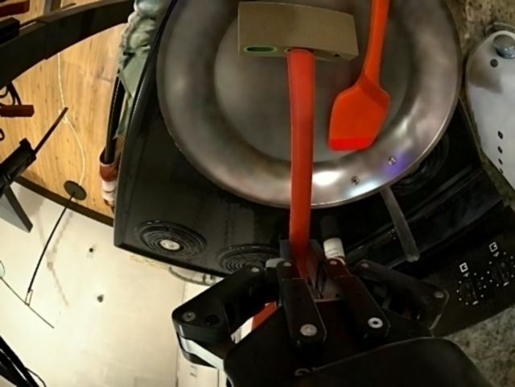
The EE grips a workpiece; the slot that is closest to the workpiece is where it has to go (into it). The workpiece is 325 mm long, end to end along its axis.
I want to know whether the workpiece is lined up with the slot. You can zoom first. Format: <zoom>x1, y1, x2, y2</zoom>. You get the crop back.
<zoom>250, 20, 360, 130</zoom>
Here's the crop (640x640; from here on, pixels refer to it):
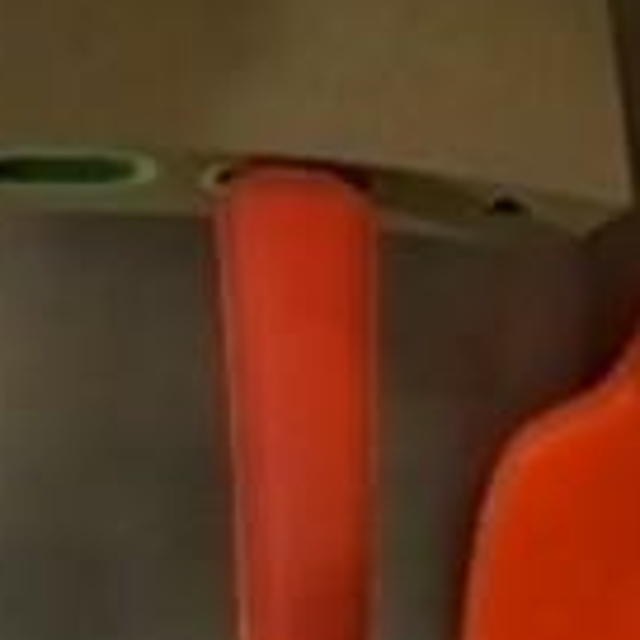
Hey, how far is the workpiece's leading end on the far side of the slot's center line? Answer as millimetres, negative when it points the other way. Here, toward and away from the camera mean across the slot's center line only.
-7.5
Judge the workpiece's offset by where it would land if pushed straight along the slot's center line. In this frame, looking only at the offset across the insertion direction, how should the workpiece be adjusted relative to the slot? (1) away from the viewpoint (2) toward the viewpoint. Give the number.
1
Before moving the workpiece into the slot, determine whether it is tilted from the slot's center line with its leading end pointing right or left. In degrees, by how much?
right, 0.9°
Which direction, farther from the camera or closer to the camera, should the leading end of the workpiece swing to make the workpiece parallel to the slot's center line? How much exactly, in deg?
closer, 5.9°
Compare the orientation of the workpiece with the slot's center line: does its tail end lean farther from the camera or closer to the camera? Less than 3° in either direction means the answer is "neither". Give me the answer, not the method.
closer
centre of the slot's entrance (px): [294, 182]
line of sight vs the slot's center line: 68.4°
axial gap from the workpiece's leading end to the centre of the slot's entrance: 2.3 mm
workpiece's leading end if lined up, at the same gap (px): [294, 196]
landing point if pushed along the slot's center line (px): [293, 162]
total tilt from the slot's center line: 6.0°
